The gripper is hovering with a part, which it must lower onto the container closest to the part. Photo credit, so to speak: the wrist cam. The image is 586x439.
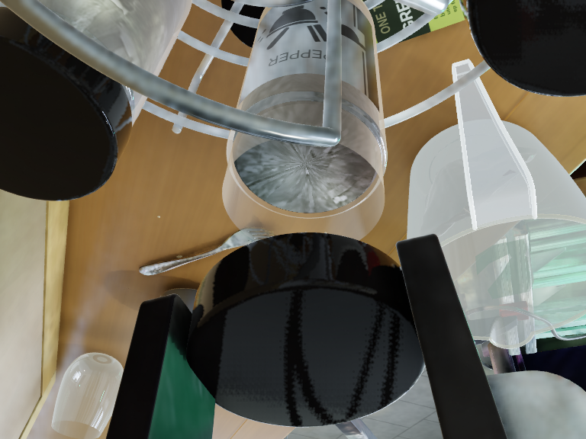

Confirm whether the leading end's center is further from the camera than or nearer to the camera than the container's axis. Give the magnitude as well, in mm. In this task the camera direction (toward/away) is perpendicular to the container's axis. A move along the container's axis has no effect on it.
1.4 mm further

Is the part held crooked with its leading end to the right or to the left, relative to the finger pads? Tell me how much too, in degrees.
0 degrees

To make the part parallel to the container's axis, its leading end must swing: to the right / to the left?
Right

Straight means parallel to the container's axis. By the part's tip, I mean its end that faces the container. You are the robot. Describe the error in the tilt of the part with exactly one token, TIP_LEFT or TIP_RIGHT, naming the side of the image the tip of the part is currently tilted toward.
TIP_LEFT

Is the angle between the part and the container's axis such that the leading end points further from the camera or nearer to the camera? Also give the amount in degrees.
7 degrees further

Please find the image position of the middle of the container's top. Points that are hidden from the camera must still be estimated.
[305, 165]

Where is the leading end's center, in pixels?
[304, 314]

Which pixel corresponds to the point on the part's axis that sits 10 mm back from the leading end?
[306, 356]

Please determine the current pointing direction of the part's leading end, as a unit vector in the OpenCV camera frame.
[-0.02, -0.63, 0.78]

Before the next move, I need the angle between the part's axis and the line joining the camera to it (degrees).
50

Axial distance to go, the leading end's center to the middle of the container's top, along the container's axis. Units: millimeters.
45.7 mm

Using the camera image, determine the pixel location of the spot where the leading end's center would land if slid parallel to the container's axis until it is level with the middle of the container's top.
[313, 169]

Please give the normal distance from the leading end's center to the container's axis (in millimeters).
2.6
